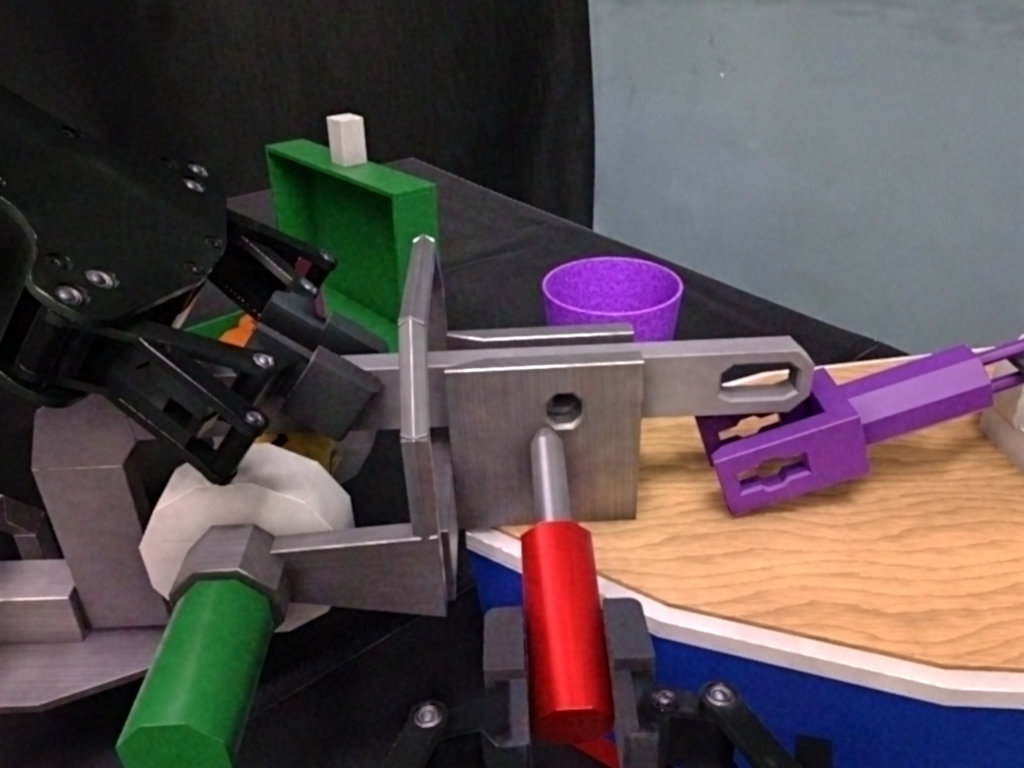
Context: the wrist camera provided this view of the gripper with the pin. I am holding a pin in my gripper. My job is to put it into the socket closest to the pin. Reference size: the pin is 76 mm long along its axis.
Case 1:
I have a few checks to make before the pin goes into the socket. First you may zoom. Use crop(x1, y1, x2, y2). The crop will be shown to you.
crop(480, 380, 650, 550)
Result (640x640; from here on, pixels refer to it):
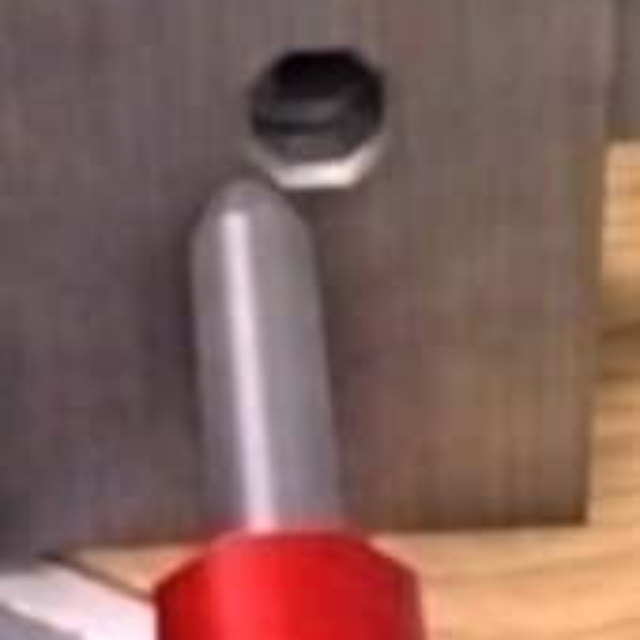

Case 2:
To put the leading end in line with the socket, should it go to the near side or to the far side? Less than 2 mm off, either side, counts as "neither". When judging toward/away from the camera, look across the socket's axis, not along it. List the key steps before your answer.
Leading end at (245, 197), socket at (319, 115)
Gap along the axis ≈ 2.3 mm
Pushed straight in, it lands at (243, 179)
Its miss has a component of 53.0 px to the far side
Scale that way ≈ 12.14 px/mm
Offset = 53.0 / 12.14 = 4.4 mm
Answer: near side

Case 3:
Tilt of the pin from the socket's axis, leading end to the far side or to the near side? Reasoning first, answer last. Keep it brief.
If it were straight, the pin would be seen about 35° from end-on
It's seen about 48° from end-on
Its tail end leans 48 - 35 = 13° to the far side, so its leading end points to the near side
Answer: near side
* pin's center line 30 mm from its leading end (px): (280, 560)
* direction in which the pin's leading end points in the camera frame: [-0.04, -0.70, 0.71]
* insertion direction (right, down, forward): [-0.03, -0.51, 0.86]
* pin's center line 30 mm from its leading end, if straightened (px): (278, 480)
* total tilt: 14°
